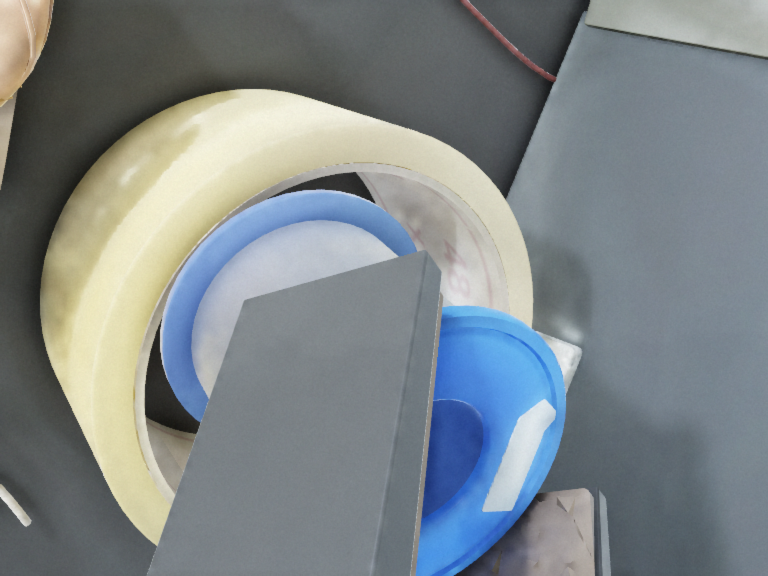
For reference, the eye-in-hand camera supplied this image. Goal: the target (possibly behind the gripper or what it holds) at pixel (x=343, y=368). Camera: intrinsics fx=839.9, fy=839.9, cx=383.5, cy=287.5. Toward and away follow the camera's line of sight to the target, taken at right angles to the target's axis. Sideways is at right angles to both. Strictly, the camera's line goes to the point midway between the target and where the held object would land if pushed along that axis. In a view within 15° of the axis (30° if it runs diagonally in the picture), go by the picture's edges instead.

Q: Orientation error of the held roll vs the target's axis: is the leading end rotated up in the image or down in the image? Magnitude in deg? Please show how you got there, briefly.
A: Leading end at [298, 319]
10 mm back along its center line: [321, 347]
If it were straight, that would be at [323, 340]
The difference has a component of 6.7 px down in the image
At about 5.95 px/mm, that's 6.7 / 5.95 = 1.1 mm
Its rear end leans asin(1.1 / 10) = 6° that way, so its leading end points up in the image
So: up, 6°

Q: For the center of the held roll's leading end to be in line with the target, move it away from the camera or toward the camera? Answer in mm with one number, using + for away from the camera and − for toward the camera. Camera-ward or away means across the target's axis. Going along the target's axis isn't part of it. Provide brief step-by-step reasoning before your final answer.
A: Leading end at [298, 319], target at [343, 368]
Gap along the axis ≈ 7.5 mm
Pushed straight in, it lands at [281, 305]
Its miss has a component of 87.5 px toward the camera
Scale that way ≈ 4.29 px/mm
Offset = 87.5 / 4.29 = 20.4 mm
So: 20.4
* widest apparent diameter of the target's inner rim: 405 px
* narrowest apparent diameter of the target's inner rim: 322 px
